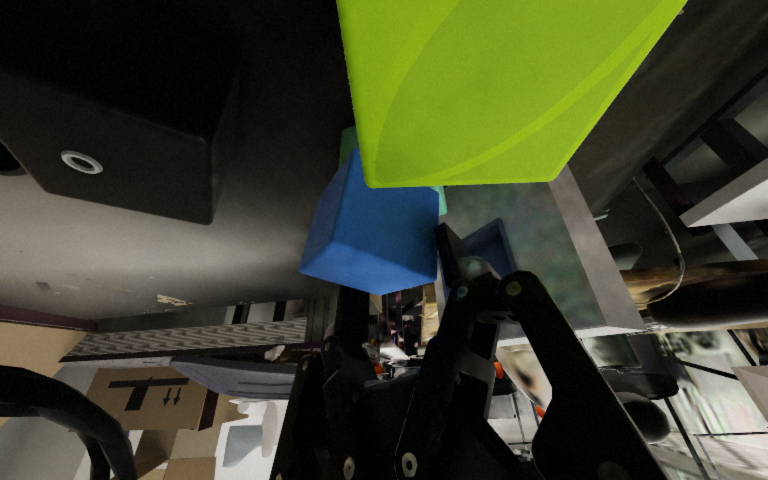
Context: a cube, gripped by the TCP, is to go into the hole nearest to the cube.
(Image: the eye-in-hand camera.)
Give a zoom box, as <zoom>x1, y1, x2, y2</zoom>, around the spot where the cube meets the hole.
<zoom>250, 90, 640, 480</zoom>
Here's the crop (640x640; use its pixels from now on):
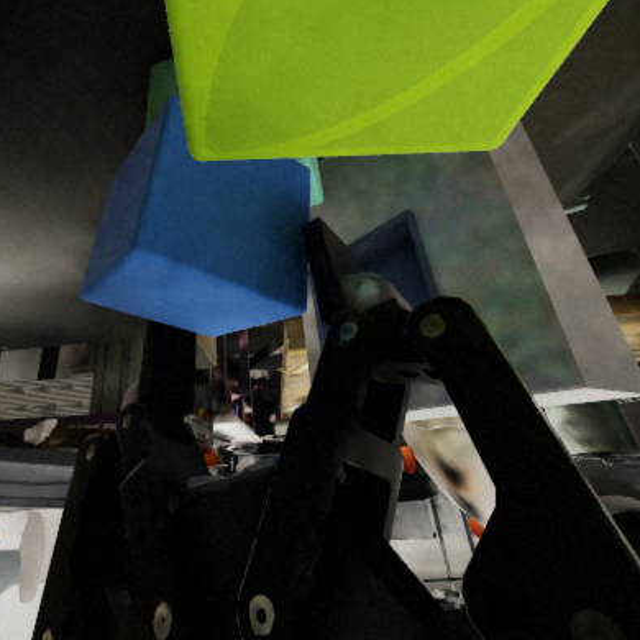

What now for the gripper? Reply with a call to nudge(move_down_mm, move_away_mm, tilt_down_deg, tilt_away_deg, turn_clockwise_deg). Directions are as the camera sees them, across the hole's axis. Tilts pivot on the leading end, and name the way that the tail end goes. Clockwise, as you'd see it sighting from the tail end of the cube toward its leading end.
nudge(10.8, 1.4, 8, 1, -6)

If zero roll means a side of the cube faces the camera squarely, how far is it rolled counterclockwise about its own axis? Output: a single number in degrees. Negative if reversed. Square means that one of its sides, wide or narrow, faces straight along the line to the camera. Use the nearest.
28

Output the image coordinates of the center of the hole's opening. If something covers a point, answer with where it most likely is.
[366, 306]

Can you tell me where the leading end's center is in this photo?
[260, 259]

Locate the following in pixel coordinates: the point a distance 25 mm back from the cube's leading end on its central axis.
[204, 237]

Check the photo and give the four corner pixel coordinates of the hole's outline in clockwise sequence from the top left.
[313, 272], [409, 216], [448, 359], [329, 386]

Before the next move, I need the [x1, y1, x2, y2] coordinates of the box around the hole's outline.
[313, 216, 448, 386]

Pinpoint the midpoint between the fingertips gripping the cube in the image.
[240, 268]

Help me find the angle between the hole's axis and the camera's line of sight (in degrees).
45

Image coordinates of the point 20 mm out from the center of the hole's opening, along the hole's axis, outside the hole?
[332, 300]

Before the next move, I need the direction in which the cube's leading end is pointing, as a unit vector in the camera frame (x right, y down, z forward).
[0.85, 0.33, 0.41]

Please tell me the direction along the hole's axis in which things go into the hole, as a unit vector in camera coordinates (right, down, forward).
[0.89, 0.20, 0.41]

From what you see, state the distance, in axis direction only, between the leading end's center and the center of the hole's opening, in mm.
59.8

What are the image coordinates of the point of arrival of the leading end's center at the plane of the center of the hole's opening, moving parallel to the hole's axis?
[373, 283]
